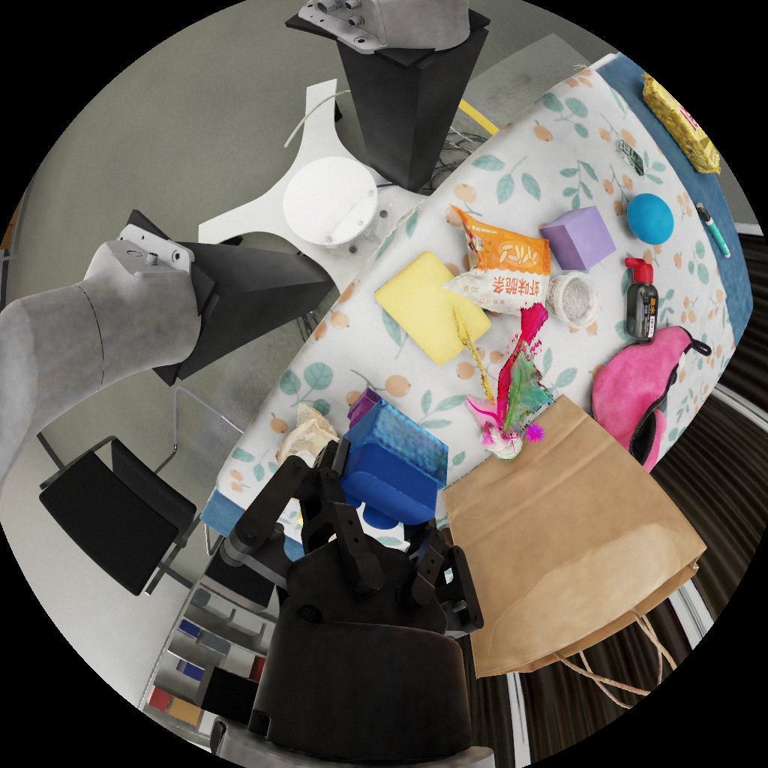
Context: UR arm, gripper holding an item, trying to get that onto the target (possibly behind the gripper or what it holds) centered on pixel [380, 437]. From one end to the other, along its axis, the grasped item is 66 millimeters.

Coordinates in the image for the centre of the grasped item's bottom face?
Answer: x=390, y=445
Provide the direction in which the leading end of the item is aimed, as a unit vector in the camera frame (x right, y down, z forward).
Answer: [0.20, -0.55, 0.81]
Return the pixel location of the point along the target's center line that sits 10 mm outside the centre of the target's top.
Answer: x=380, y=444
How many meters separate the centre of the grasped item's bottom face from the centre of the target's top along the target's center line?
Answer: 0.0341 m
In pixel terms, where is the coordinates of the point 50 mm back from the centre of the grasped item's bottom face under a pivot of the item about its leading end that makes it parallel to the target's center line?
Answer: x=388, y=491
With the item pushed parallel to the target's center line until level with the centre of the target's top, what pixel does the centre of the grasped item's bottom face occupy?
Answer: x=391, y=422
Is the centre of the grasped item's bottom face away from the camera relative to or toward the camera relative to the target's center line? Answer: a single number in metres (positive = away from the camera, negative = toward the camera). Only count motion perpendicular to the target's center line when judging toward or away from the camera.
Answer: -0.0161
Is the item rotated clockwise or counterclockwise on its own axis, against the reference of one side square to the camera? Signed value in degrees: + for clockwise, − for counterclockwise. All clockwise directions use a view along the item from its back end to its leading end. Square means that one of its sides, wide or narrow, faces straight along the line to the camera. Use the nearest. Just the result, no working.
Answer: +28
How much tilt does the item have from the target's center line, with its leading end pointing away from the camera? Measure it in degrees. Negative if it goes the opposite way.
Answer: -12
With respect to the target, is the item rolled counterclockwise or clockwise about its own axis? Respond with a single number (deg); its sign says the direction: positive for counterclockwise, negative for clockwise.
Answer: +1
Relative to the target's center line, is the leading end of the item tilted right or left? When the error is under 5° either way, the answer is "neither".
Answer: Right
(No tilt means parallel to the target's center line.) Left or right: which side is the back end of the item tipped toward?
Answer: Left
